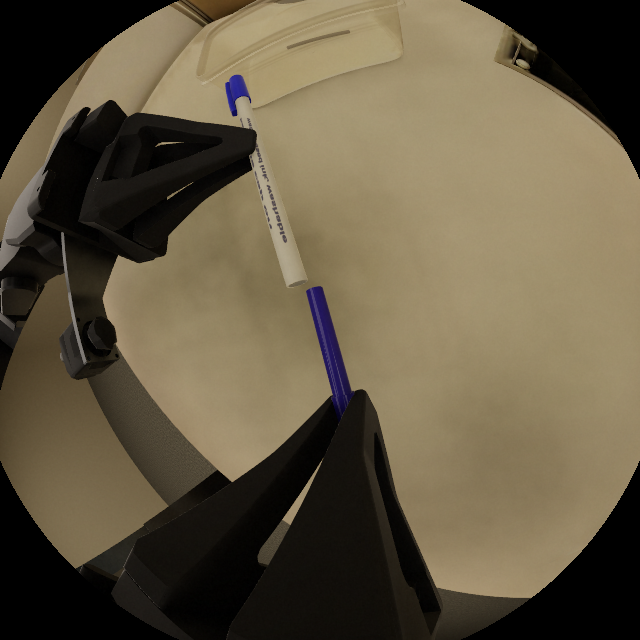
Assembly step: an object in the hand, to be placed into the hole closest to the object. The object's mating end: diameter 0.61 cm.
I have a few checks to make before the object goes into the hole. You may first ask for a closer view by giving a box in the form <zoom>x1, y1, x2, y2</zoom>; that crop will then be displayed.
<zoom>220, 240, 390, 410</zoom>
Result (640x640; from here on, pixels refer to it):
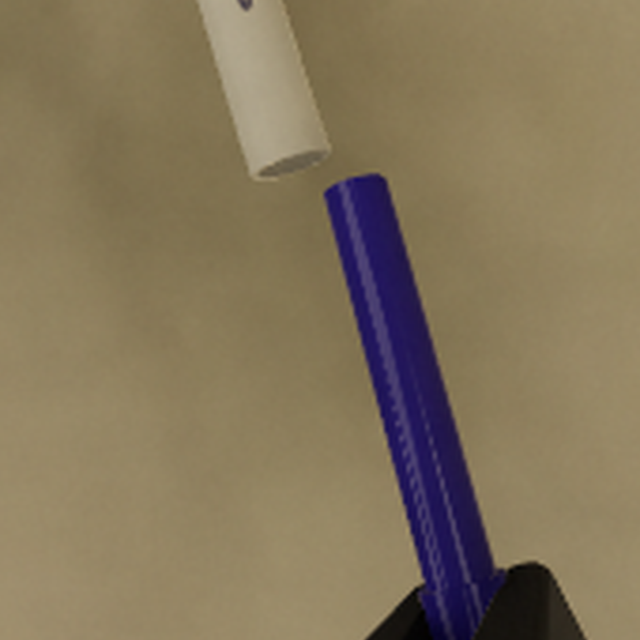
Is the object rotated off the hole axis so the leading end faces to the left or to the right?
right
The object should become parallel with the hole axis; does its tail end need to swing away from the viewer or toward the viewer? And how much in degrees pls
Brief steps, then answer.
If it were straight, the object would be seen about 80° from end-on
It's seen about 72° from end-on
Its tail end leans 80 - 72 = 8° toward the viewer, so its leading end points away from the viewer
=> 8° away
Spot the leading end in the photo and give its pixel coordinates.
(355, 187)
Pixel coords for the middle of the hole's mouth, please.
(291, 165)
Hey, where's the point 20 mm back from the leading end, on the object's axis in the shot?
(412, 399)
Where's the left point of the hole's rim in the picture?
(257, 176)
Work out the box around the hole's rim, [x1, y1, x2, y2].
[257, 152, 324, 177]
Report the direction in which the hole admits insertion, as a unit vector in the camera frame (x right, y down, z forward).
[-0.31, -0.95, 0.04]
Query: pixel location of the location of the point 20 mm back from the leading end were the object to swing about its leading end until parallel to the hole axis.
(423, 396)
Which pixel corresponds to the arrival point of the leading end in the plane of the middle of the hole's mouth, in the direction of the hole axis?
(339, 137)
